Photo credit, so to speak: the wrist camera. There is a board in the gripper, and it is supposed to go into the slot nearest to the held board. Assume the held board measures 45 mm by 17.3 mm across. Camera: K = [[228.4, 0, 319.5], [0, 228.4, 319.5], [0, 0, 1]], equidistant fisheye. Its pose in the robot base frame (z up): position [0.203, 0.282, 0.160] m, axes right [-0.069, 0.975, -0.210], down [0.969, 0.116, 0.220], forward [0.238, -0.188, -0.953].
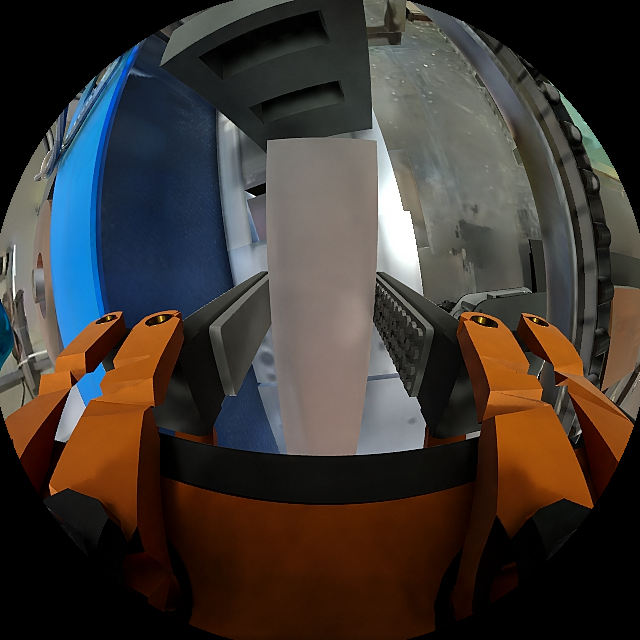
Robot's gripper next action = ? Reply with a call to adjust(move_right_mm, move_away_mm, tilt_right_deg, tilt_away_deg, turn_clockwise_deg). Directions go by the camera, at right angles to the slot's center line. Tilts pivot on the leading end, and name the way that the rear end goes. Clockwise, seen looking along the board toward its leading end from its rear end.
adjust(-6.4, 2.2, 10, -8, -11)
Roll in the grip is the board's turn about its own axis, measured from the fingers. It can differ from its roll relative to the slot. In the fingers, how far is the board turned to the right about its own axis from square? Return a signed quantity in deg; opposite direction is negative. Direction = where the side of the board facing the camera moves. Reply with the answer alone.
+1
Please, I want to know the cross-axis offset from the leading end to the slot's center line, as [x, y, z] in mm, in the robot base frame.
[1.6, -6.4, -1.3]
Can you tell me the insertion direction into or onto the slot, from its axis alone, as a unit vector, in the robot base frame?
[-0.97, -0.24, 0.00]
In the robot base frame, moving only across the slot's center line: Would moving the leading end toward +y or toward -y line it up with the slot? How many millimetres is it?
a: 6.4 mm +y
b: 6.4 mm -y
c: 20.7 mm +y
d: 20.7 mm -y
b
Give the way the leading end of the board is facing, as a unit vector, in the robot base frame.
[-0.99, -0.05, 0.12]
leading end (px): (321, 145)
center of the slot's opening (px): (298, 101)
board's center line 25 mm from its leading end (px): (322, 196)
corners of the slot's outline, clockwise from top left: (248, 107), (340, 80), (345, 101), (263, 124)
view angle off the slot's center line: 46°
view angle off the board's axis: 66°
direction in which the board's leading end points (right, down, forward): [0.00, -0.94, -0.34]
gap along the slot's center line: 33.4 mm
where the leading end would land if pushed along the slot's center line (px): (310, 97)
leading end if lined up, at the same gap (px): (308, 150)
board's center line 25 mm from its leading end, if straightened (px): (332, 193)
